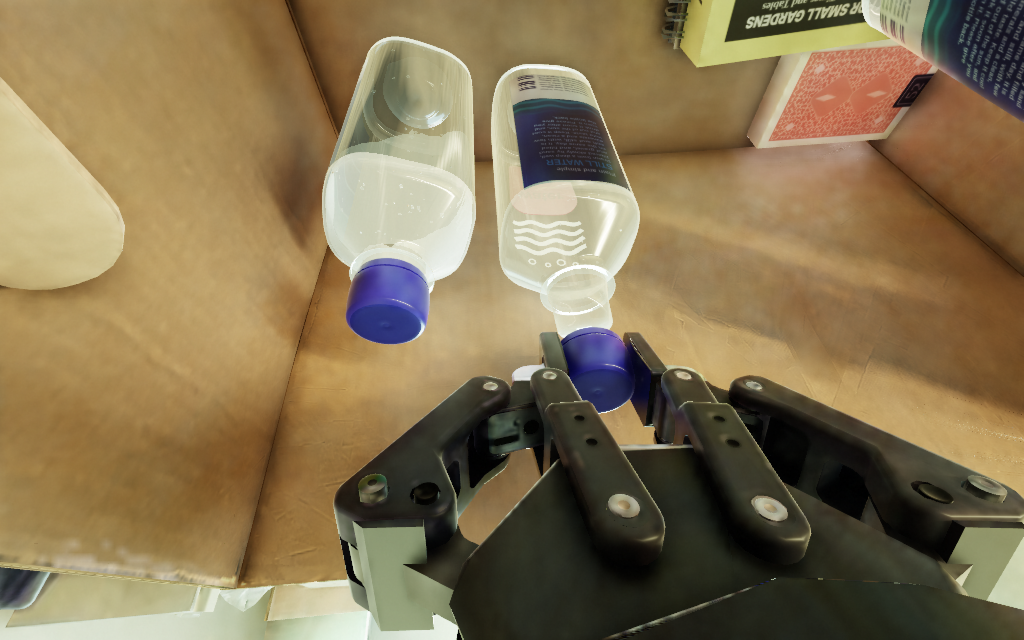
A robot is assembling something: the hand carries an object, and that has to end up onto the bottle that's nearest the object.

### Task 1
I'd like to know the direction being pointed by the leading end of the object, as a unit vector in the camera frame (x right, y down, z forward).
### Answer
[0.00, -0.64, 0.77]
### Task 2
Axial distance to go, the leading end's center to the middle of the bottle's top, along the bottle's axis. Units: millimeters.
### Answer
8.7 mm
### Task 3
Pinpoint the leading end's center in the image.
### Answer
[589, 351]
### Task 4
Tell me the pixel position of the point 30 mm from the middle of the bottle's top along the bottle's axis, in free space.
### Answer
[599, 391]
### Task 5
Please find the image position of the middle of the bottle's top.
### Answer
[584, 326]
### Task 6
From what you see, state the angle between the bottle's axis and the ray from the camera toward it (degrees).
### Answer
56.1 degrees
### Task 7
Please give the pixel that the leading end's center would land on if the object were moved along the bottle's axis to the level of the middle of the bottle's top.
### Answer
[585, 334]
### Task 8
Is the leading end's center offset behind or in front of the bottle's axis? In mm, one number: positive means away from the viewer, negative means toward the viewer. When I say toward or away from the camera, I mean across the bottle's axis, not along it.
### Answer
+6.2
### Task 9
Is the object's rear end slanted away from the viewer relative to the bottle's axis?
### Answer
No
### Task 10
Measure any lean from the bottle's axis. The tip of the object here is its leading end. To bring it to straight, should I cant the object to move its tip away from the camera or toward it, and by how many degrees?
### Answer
Tip toward the camera, 14.2°
